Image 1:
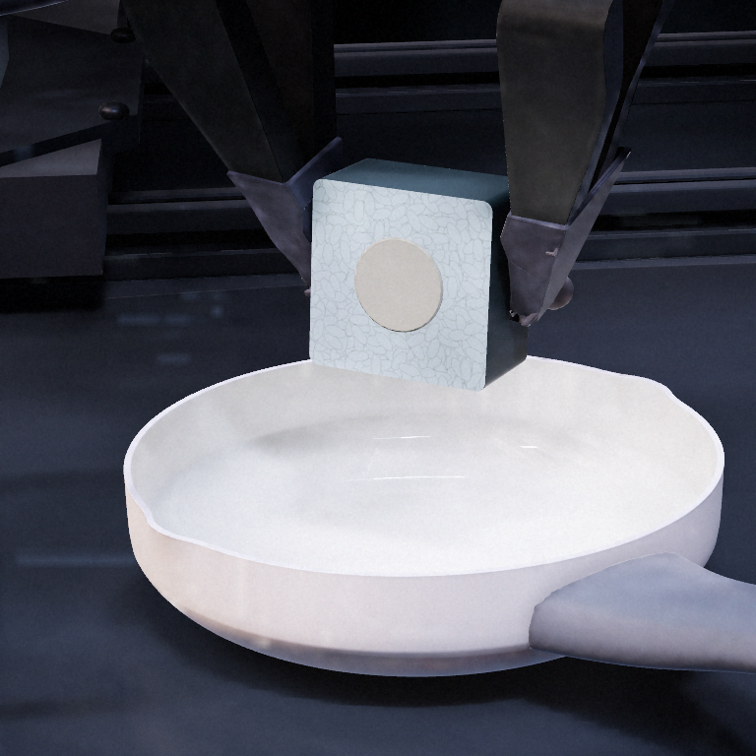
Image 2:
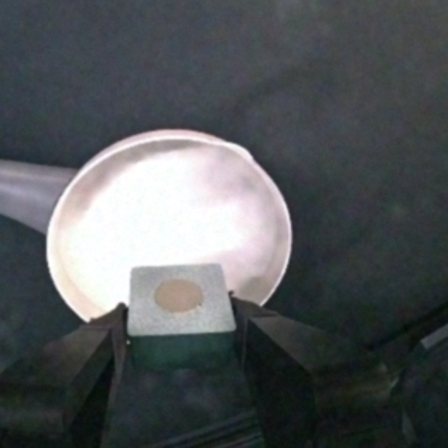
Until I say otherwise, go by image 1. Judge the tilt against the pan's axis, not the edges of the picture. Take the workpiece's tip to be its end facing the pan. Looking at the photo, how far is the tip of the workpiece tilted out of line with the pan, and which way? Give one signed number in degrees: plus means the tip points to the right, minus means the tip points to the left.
-3°
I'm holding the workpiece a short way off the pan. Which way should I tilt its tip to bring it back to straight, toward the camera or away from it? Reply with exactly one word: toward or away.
away
